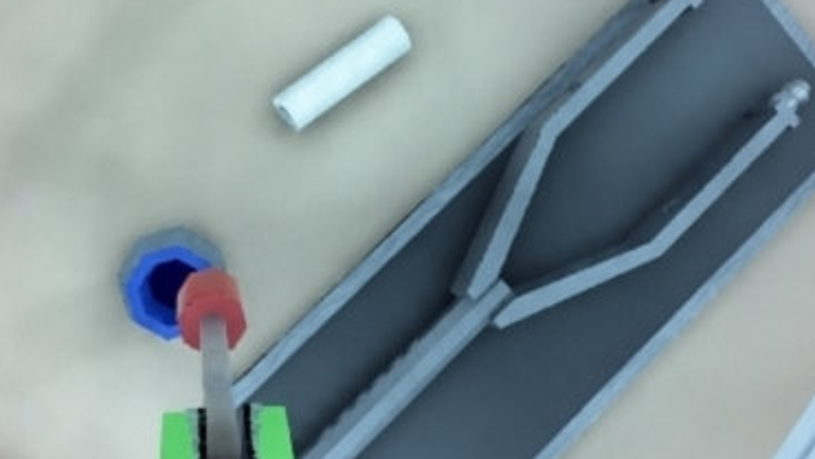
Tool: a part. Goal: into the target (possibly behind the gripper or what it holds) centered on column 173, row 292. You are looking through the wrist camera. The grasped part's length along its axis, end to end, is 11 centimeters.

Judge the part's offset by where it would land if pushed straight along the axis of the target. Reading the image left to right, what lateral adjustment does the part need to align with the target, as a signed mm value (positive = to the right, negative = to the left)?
-11.2 mm
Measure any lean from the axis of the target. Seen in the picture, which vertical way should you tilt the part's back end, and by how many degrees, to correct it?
Up, 17°
